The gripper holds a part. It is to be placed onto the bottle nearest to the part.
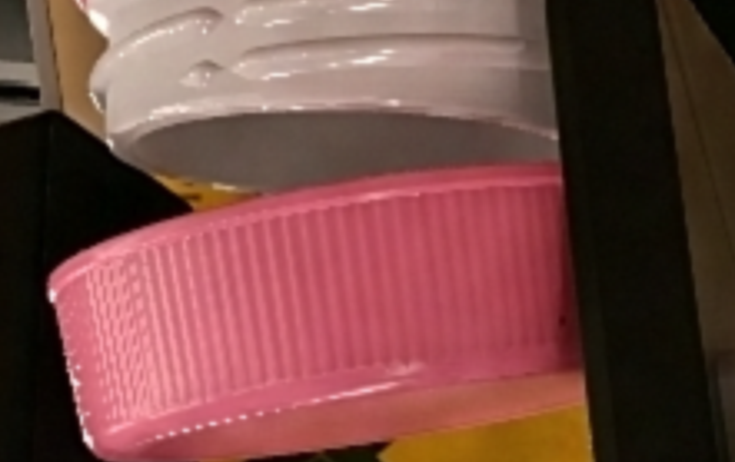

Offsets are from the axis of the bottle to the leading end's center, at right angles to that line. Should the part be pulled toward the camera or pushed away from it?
pushed
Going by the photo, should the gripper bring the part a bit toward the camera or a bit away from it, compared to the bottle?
A bit away from the camera, 5 mm.
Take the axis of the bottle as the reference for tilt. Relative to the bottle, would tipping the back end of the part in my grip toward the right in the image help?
No
